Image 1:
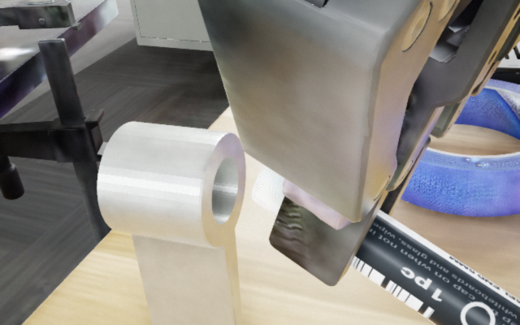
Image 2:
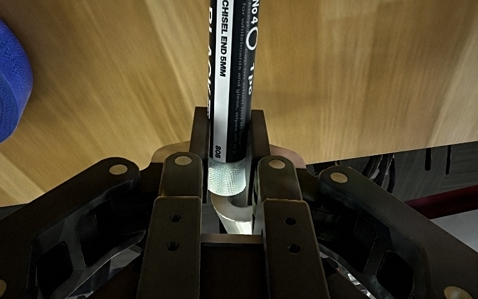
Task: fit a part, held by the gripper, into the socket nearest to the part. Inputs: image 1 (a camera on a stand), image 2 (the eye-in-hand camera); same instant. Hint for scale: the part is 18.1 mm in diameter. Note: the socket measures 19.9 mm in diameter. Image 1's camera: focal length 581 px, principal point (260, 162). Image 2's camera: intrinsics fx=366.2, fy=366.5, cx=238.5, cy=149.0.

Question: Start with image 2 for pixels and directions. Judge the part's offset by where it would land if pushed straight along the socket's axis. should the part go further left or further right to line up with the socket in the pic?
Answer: further right

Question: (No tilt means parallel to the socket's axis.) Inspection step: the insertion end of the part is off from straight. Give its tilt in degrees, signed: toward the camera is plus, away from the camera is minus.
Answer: 15.7°

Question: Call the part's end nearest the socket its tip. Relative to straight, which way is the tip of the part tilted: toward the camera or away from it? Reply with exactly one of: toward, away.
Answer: toward

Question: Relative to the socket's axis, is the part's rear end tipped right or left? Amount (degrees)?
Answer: 20.0° right

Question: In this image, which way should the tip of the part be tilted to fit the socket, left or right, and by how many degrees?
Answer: Right, 20.0 degrees
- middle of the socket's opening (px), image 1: (225, 190)
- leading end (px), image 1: (270, 174)
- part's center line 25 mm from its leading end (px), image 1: (341, 222)
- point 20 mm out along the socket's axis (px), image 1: (291, 199)
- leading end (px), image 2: (225, 183)
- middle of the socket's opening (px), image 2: (245, 188)
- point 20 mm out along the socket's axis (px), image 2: (236, 165)
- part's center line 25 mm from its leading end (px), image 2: (228, 135)
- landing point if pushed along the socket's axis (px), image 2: (231, 196)
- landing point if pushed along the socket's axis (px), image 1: (233, 169)

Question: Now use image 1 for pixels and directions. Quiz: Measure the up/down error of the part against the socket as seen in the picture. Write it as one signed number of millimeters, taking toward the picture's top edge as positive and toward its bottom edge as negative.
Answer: +6 mm

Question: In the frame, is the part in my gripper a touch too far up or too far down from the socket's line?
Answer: up
